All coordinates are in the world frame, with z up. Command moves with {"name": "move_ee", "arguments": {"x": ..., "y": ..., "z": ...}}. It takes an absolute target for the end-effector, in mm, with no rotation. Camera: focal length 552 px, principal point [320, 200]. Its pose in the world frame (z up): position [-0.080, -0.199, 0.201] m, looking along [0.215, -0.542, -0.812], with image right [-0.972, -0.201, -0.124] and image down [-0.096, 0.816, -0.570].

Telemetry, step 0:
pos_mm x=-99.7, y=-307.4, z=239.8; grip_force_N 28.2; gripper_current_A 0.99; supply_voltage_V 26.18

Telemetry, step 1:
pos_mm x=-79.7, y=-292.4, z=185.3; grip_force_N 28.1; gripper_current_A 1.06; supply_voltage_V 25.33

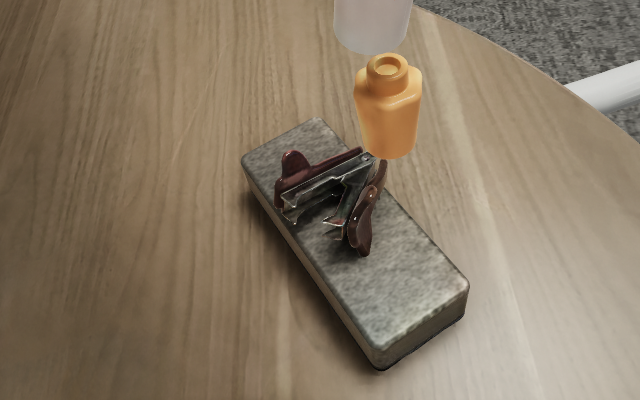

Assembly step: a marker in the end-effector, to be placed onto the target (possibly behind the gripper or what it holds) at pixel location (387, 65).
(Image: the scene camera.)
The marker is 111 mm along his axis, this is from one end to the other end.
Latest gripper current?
1.06 A
